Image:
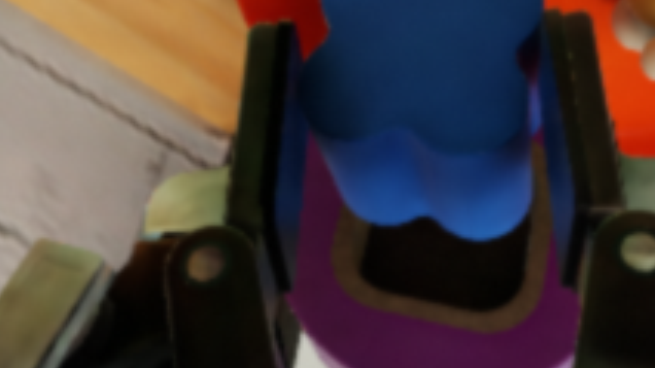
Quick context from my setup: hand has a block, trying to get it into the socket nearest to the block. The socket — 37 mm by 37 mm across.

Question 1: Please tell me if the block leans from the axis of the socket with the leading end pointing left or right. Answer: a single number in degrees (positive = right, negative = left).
+4.5
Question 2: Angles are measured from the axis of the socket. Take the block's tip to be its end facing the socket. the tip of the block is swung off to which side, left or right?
right
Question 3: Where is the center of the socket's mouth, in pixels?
(445, 216)
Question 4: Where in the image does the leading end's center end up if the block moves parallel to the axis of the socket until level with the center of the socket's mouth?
(442, 200)
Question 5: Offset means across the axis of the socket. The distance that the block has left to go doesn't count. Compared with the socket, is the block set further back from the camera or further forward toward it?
Further back
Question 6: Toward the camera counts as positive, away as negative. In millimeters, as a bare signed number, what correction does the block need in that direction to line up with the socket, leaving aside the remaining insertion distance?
3.6
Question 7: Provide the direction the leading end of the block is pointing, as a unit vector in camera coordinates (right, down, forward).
[0.18, 0.48, 0.86]
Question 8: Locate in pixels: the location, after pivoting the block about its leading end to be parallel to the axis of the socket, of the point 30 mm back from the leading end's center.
(440, 70)
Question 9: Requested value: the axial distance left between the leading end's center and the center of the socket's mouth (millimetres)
32.5 mm
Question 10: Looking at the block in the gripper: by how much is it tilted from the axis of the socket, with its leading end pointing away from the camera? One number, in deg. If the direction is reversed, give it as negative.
-0.3
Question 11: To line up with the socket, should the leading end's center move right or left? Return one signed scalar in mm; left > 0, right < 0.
-0.6
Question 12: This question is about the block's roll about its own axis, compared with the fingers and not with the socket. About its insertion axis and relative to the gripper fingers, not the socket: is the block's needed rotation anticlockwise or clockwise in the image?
anticlockwise
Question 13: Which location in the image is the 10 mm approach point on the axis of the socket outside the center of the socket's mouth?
(445, 201)
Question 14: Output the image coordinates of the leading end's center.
(441, 142)
